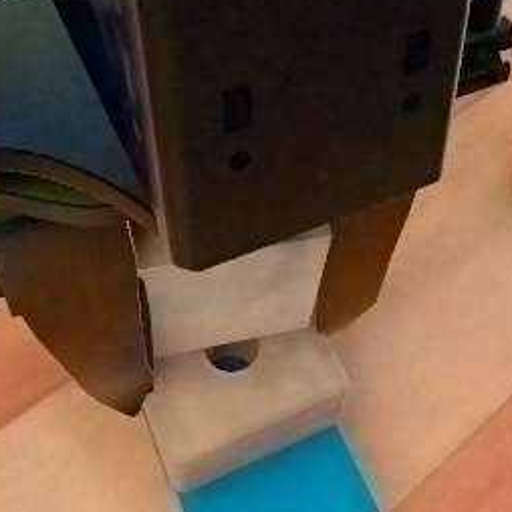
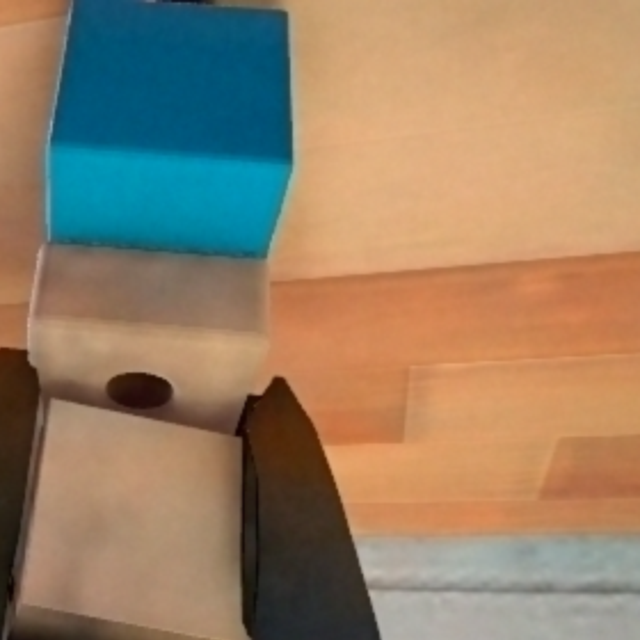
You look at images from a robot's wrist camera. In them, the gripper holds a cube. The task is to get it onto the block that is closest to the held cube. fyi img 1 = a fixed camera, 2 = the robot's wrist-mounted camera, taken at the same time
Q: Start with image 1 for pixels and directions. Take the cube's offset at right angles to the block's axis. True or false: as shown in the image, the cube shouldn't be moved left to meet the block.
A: True
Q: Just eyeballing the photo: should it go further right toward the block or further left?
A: It should go further right.
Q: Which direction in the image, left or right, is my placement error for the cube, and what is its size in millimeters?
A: Left, 4.8 mm
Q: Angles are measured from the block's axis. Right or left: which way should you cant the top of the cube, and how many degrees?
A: Left, 2 degrees
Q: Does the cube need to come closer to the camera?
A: Yes.
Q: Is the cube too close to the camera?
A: No.
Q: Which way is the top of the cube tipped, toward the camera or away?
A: toward
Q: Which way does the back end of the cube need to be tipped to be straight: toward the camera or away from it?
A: The back end needs to be tipped away from the camera.
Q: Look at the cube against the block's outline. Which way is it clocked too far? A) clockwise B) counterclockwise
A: A
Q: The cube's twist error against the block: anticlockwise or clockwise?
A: The twist error is clockwise.
